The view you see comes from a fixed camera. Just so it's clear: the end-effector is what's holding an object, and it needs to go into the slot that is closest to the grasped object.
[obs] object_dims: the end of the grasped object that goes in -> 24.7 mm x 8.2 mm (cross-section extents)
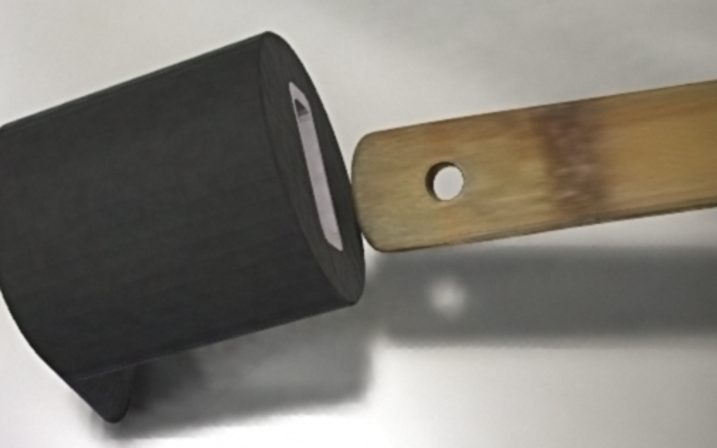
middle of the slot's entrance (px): [315, 165]
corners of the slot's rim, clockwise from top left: [292, 95], [309, 111], [338, 236], [322, 223]
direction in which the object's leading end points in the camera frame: [-0.92, 0.16, 0.36]
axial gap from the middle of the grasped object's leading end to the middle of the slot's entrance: 3.3 mm
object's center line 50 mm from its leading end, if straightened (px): [599, 122]
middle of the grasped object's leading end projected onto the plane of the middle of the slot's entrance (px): [339, 201]

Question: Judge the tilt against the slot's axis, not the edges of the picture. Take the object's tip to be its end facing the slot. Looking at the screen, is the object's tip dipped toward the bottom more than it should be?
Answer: No

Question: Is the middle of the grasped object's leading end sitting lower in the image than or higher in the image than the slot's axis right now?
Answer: lower

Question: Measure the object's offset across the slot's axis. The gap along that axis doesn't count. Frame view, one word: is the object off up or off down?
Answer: down

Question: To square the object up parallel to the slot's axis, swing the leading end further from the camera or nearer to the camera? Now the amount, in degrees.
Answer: nearer, 3 degrees

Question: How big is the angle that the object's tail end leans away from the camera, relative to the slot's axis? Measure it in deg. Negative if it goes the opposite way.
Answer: -3

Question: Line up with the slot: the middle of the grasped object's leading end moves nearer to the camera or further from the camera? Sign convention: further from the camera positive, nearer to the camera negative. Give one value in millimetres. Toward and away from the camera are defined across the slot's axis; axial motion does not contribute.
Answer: -10.6

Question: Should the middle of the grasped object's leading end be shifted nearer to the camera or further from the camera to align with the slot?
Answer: nearer

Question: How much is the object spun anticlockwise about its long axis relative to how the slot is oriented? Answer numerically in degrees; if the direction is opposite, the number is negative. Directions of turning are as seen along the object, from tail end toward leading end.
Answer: 10
